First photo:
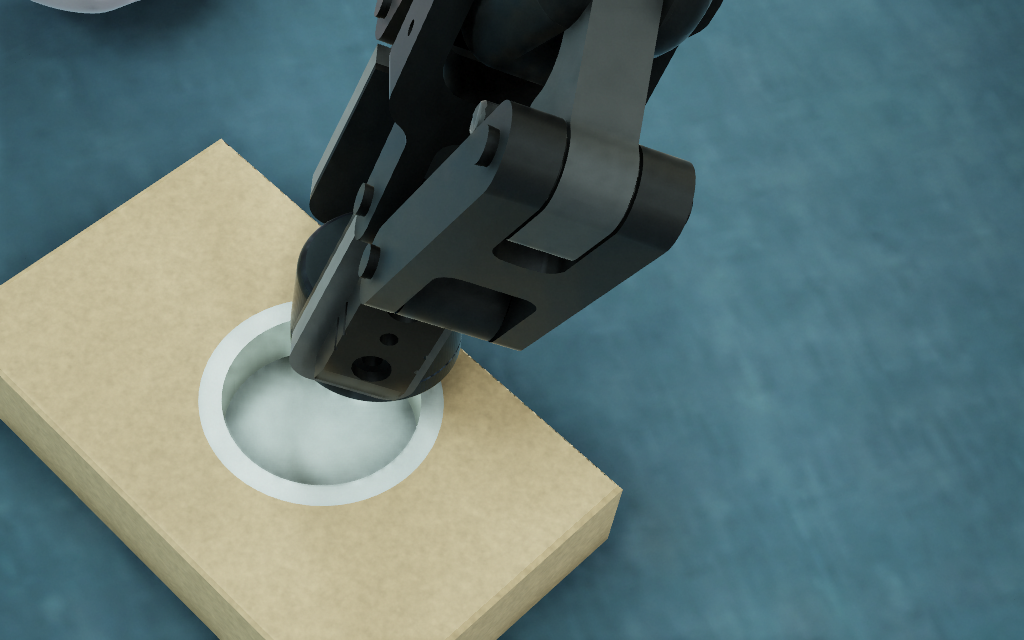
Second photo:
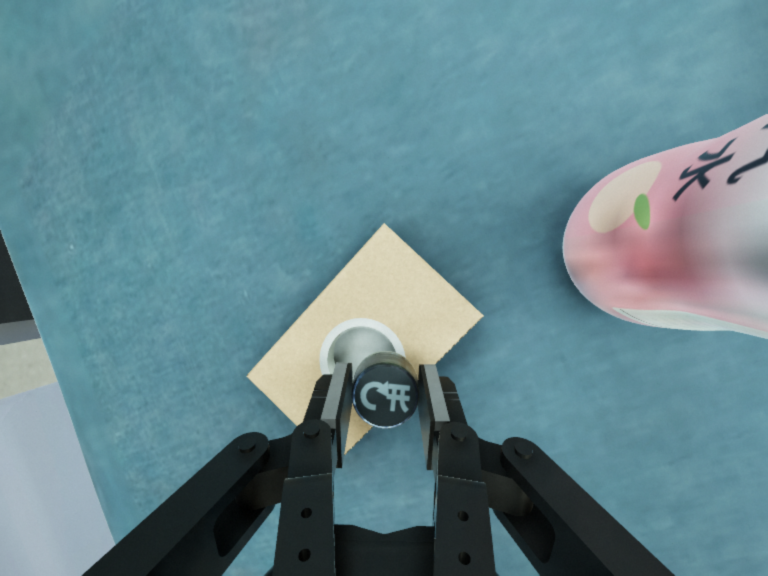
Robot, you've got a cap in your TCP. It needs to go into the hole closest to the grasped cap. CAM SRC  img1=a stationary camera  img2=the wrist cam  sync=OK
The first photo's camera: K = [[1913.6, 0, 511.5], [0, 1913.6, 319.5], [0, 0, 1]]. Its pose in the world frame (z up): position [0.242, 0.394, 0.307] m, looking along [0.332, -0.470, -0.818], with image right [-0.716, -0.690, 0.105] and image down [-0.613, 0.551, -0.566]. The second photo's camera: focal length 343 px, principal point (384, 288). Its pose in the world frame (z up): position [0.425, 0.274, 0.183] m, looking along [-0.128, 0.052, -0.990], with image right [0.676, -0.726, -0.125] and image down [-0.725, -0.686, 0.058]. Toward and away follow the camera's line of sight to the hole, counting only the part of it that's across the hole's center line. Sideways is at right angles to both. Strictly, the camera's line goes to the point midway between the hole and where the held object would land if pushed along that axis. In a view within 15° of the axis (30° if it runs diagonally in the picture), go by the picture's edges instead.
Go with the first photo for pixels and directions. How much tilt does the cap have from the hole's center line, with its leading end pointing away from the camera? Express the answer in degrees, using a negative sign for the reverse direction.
-6

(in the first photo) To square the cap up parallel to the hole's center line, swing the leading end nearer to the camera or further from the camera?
Further

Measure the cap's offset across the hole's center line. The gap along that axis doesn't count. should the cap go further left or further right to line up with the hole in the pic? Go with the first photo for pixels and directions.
further left

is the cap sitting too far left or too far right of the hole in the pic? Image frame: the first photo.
too far right

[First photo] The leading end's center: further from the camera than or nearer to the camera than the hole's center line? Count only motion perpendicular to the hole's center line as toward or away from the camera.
Further
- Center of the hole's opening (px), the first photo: (321, 398)
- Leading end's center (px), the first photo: (375, 336)
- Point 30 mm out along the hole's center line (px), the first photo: (326, 301)
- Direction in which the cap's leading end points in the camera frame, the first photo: [-0.11, 0.65, 0.75]
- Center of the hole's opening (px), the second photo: (362, 361)
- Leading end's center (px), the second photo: (385, 381)
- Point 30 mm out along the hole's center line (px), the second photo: (348, 381)
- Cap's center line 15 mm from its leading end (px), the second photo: (385, 393)
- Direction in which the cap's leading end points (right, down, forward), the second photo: [0.02, -0.06, 1.00]
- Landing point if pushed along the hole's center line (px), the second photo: (386, 380)
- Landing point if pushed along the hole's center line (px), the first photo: (374, 345)
